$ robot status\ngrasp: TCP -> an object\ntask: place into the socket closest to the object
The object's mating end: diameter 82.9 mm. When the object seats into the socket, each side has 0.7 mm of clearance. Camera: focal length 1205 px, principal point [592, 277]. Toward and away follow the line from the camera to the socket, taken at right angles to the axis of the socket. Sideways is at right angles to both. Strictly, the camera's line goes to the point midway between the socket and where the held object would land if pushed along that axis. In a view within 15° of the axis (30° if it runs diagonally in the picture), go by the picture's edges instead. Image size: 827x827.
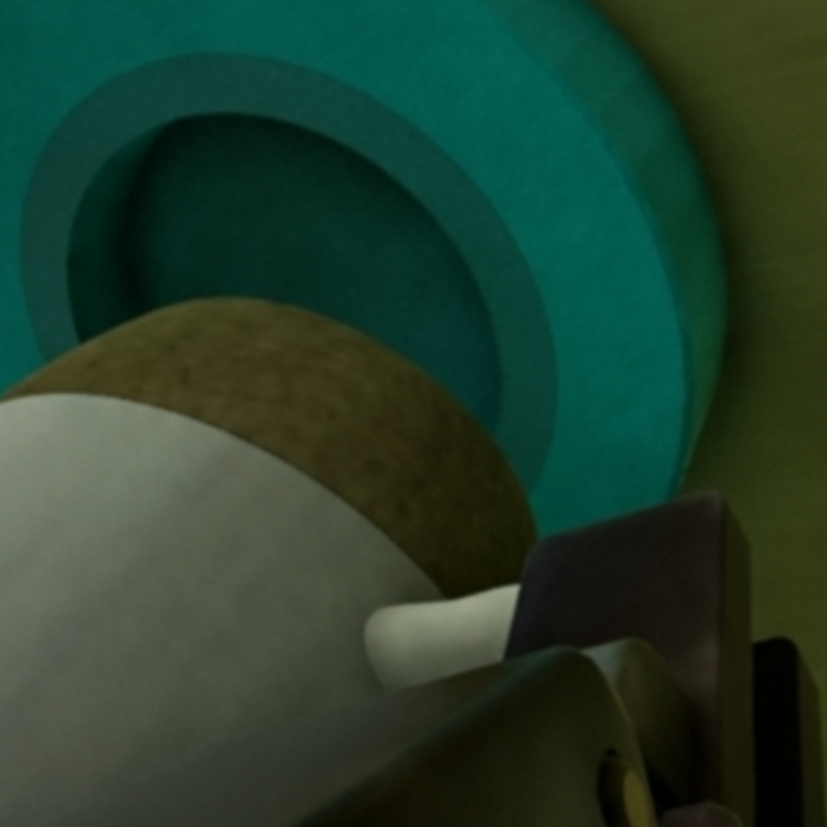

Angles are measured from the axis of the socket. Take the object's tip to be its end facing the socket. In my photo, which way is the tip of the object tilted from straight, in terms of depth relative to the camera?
Toward the camera

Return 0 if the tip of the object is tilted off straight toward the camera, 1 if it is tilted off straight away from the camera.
0
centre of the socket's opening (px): [275, 343]
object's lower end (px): [316, 494]
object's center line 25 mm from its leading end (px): [229, 616]
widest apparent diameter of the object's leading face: 486 px
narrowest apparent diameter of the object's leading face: 303 px
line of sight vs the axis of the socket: 42°
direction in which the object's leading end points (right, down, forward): [0.30, -0.53, 0.79]
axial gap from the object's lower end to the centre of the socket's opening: 28 mm
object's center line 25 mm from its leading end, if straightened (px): [229, 598]
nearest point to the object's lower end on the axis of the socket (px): [186, 425]
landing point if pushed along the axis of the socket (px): [391, 403]
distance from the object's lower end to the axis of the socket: 23 mm
